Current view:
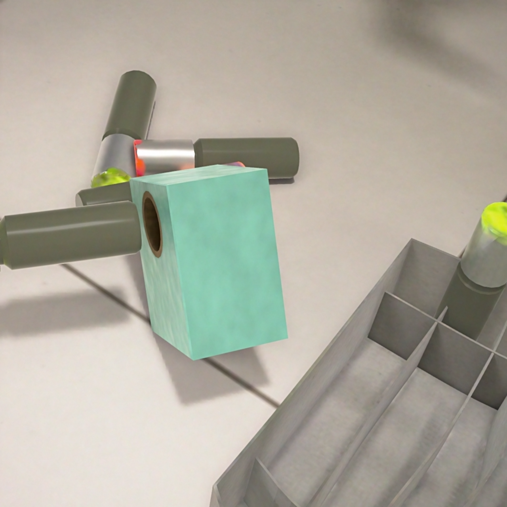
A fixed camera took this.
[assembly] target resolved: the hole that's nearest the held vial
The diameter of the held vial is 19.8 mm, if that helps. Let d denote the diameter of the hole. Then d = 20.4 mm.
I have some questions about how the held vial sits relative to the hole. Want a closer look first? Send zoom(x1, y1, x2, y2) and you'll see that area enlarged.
zoom(0, 130, 240, 370)
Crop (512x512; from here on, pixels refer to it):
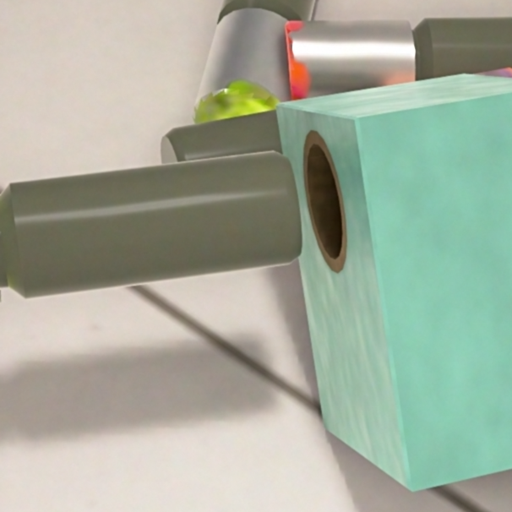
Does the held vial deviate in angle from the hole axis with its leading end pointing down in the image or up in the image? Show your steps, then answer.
Leading end at (292, 206)
30 mm back along its center line: (118, 228)
If it were straight, that would be at (121, 236)
The difference has a component of 8.2 px up in the image
At about 5.89 px/mm, that's 8.2 / 5.89 = 1.4 mm
Its rear end leans asin(1.4 / 30) = 3° that way, so its leading end points down in the image
So: Down
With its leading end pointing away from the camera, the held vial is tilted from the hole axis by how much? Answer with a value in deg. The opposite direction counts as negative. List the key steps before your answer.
If it were straight, the held vial would be seen about 77° from end-on
It's seen about 83° from end-on
Its rear end leans 83 - 77 = 6° away from the camera, so its leading end points towards the camera
So: -6
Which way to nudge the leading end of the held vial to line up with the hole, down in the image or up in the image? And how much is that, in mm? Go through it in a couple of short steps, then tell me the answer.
Leading end at (292, 206), hole at (324, 201)
Gap along the axis ≈ 5.8 mm
Pushed straight in, it lands at (324, 200)
Its miss has a component of 1.3 px up in the image
Scale that way ≈ 5.7 px/mm
Offset = 1.3 / 5.7 = 0.2 mm
So: 0.2 mm down
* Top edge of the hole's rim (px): (313, 143)
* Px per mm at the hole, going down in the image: 5.7
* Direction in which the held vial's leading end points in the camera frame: [0.96, -0.14, 0.25]
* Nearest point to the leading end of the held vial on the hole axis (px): (292, 207)
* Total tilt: 6°
